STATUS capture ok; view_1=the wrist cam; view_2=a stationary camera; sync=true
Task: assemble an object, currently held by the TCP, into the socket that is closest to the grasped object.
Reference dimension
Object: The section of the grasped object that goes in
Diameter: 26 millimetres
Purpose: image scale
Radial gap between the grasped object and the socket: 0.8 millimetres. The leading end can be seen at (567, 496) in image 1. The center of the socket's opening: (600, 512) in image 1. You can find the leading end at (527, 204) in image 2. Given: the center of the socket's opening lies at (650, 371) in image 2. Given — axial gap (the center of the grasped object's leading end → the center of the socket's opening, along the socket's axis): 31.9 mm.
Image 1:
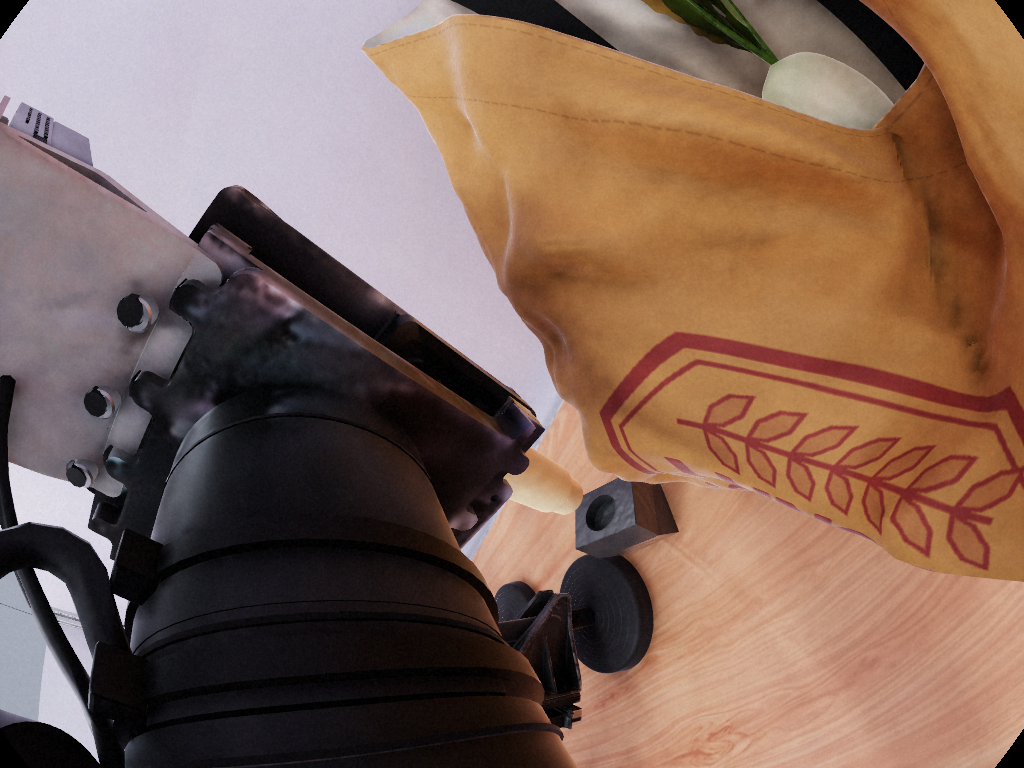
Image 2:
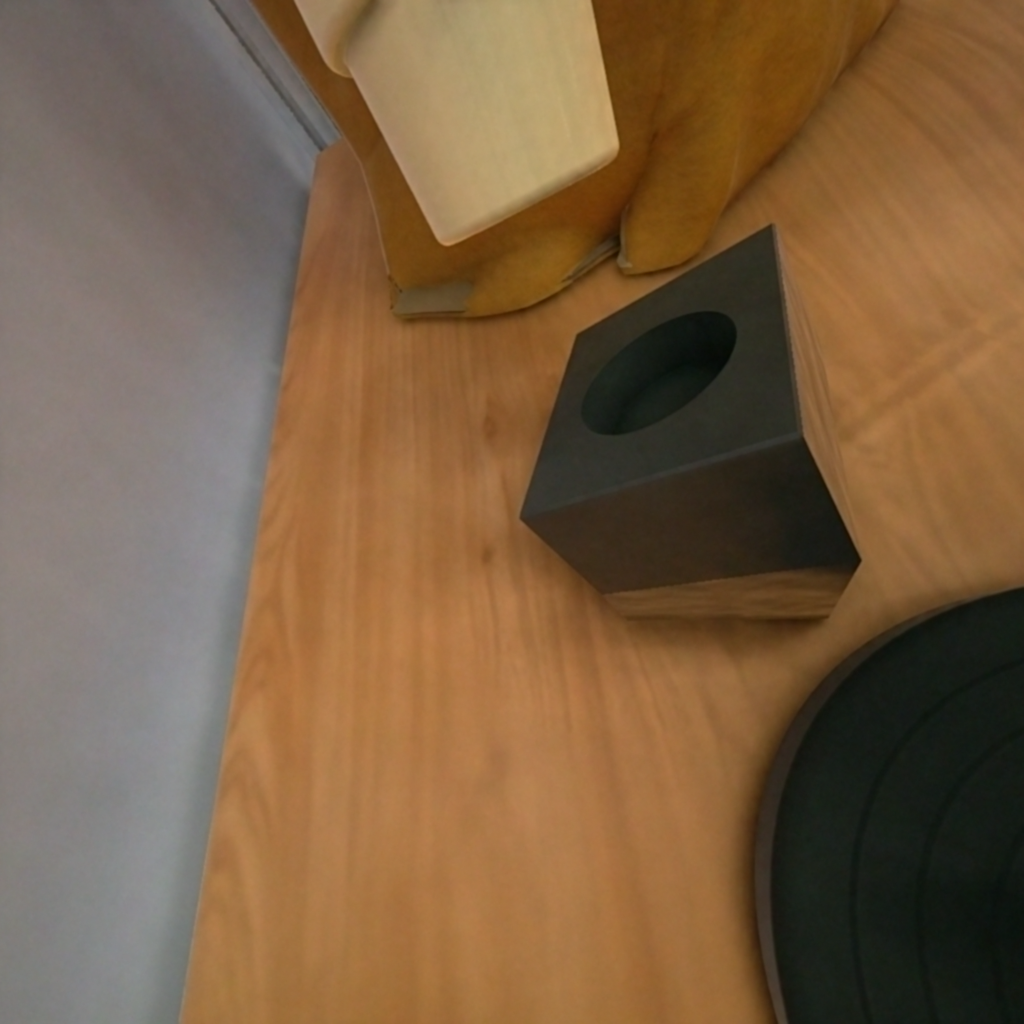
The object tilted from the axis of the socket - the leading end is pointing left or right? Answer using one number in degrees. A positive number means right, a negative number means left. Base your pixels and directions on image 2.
-15

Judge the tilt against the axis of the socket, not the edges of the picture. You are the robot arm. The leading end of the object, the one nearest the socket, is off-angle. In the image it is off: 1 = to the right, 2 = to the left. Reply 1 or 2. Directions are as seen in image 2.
2

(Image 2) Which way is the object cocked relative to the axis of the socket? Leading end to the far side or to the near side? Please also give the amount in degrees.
Near side, 7°

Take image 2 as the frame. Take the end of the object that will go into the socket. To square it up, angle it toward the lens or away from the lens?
Away from the lens

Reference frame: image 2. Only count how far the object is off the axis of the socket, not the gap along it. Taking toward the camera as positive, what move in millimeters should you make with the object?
-2 mm

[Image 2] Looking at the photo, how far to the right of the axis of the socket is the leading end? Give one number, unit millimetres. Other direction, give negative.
-2

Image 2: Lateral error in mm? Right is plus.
-2 mm

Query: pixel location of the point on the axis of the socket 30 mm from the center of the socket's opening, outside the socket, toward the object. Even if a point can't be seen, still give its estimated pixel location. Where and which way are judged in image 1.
(571, 497)

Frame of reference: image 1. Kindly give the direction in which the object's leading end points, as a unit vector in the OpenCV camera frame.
[0.61, 0.45, 0.66]

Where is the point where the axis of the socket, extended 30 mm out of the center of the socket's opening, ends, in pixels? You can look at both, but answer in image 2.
(543, 207)

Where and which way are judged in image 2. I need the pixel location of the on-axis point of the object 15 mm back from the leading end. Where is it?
(476, 62)

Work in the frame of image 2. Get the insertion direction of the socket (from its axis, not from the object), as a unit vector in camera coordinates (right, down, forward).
[0.63, 0.58, 0.52]

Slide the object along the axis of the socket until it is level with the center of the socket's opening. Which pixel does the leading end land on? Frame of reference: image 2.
(645, 381)

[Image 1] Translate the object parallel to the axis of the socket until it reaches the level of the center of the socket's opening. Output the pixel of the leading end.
(598, 512)

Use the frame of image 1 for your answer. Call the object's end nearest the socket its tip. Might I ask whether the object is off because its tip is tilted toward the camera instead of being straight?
No
